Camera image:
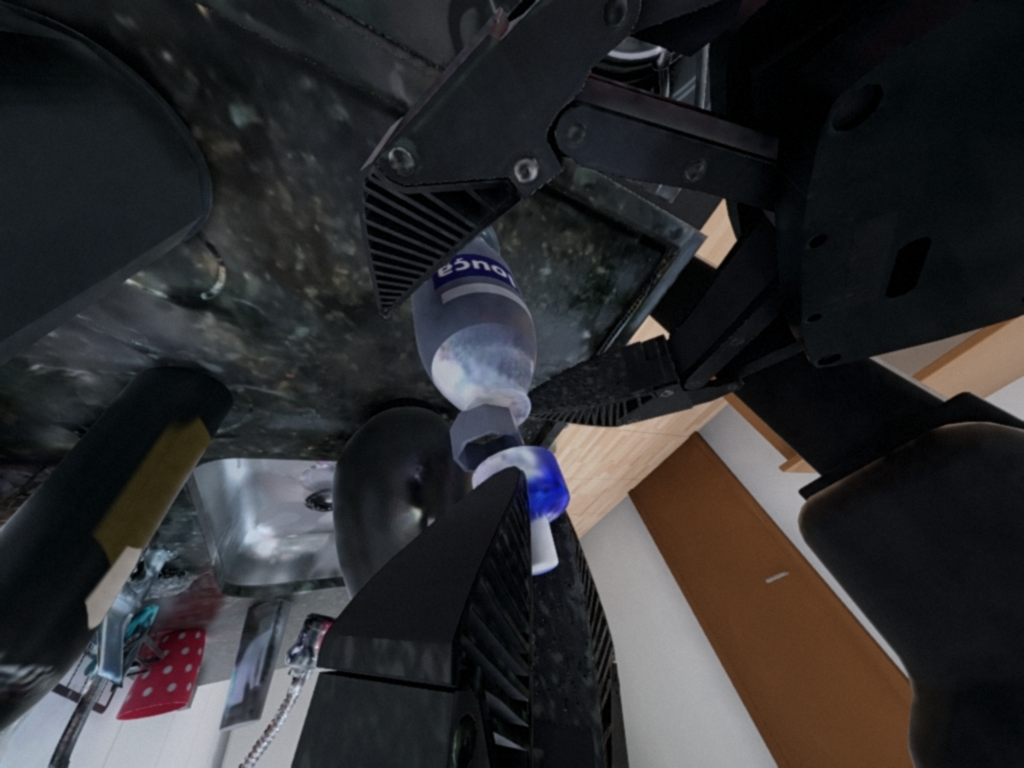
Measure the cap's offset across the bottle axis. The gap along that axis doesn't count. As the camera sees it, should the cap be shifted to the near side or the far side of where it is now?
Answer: the near side
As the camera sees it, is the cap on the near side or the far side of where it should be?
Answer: the far side
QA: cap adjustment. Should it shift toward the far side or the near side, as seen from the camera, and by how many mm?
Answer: Near side, 7 mm
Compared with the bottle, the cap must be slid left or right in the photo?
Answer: Left
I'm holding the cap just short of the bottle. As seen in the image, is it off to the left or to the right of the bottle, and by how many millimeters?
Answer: To the right, 6 mm
